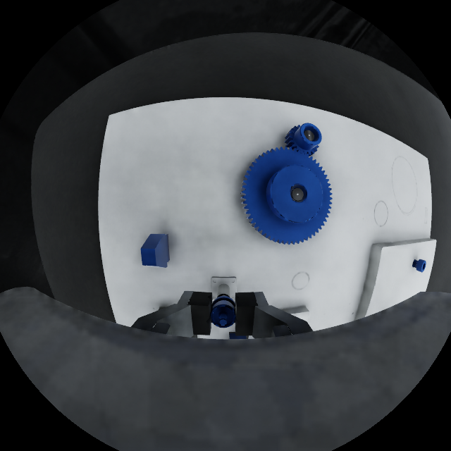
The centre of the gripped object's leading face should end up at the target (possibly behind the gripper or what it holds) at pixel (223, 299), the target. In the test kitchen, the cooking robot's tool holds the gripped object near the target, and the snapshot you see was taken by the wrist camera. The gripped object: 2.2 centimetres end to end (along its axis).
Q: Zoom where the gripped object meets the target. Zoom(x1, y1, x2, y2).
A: zoom(160, 270, 260, 370)
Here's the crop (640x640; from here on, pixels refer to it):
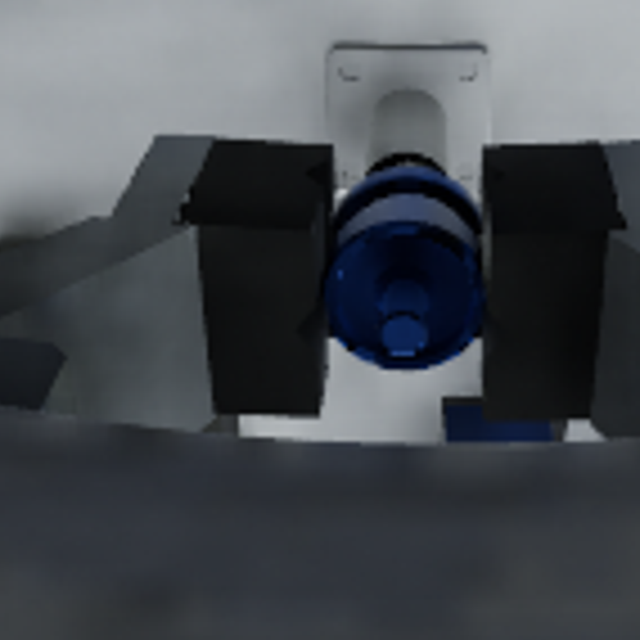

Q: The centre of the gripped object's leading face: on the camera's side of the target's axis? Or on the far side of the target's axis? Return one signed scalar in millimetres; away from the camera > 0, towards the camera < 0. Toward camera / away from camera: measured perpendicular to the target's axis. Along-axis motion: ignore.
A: +1.7

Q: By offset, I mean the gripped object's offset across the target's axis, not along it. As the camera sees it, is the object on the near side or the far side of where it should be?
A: the far side

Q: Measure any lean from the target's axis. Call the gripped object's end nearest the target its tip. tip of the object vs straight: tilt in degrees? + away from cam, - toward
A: +13°

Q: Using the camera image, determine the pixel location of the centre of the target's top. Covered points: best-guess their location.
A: [406, 192]

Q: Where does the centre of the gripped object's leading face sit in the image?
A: [408, 238]

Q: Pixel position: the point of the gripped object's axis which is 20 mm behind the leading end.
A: [402, 322]

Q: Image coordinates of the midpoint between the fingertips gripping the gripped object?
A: [408, 207]

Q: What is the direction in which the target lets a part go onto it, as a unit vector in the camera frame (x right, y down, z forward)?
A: [0.01, -0.09, 1.00]

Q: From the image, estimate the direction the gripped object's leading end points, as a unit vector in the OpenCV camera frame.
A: [0.01, 0.14, 0.99]

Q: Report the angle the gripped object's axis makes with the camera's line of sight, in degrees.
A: 19 deg

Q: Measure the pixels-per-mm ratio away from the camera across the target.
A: 8.8

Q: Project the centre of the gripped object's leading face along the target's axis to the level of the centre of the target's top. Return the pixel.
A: [409, 206]

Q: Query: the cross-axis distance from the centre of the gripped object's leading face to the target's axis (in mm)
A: 1.7 mm
